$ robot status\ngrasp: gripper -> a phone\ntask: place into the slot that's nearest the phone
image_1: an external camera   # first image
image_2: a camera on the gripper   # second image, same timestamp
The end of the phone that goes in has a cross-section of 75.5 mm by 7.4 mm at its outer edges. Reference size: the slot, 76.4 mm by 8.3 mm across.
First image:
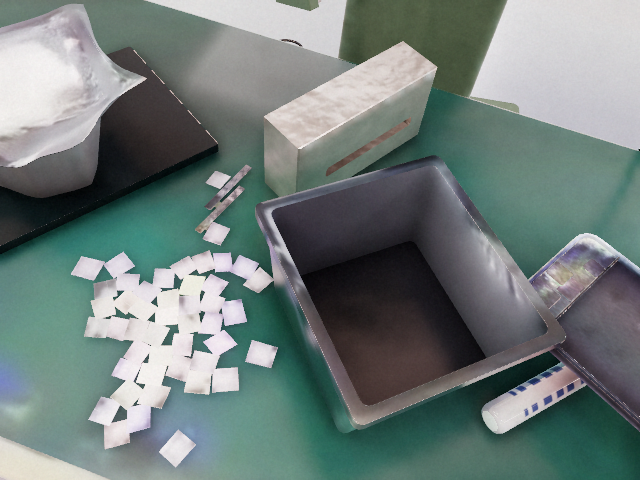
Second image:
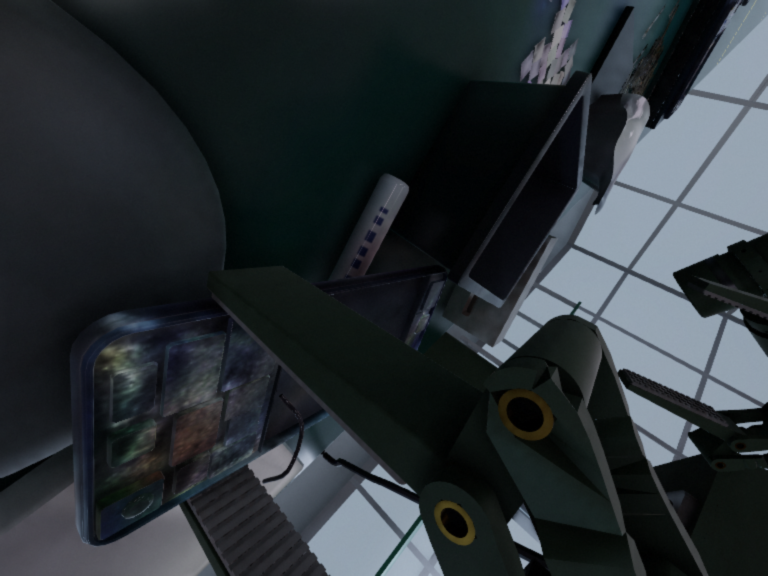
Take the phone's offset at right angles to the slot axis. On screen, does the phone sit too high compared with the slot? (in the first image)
Yes
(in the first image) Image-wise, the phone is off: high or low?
High
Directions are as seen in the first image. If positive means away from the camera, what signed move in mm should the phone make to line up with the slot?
+11.5 mm
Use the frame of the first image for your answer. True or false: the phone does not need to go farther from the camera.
False
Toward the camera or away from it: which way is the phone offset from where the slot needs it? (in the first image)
Toward
